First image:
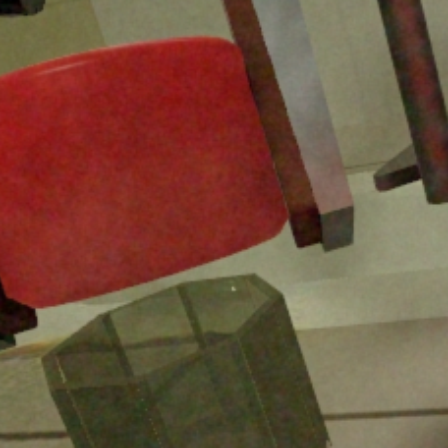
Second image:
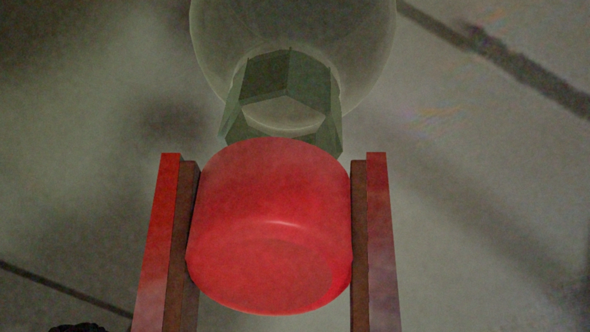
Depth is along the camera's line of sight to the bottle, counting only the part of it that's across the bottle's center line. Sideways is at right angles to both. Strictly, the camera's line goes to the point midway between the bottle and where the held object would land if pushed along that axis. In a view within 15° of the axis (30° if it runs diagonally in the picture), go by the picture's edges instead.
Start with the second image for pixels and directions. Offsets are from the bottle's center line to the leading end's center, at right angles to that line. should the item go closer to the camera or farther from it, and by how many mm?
closer to the camera, 7 mm

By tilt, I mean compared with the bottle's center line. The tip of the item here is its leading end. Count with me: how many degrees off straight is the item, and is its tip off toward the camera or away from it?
12 degrees, toward the camera.

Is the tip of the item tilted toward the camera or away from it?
toward
